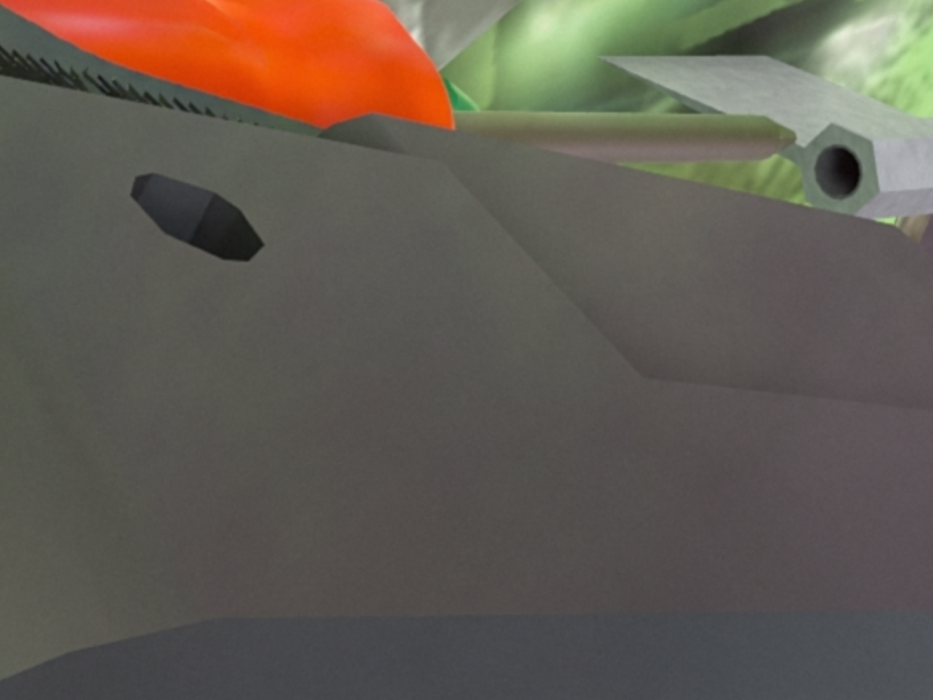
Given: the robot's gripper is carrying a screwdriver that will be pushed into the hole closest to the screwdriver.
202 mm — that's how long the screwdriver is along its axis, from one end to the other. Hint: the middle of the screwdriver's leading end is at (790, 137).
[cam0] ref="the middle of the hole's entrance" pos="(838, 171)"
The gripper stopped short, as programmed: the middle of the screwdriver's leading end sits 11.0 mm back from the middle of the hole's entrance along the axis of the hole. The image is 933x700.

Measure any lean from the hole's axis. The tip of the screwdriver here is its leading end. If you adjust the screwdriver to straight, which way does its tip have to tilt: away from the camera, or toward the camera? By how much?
Toward the camera, 9 degrees
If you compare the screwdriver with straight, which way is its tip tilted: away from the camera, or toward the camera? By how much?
Away from the camera, 9 degrees
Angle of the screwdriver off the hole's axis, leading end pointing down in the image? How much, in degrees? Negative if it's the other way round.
1
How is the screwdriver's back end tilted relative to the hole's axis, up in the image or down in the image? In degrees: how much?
1° up
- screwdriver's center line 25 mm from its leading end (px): (700, 138)
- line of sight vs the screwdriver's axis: 25°
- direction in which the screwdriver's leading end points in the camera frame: [0.64, 0.01, 0.77]
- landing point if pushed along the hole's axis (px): (837, 135)
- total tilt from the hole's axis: 9°
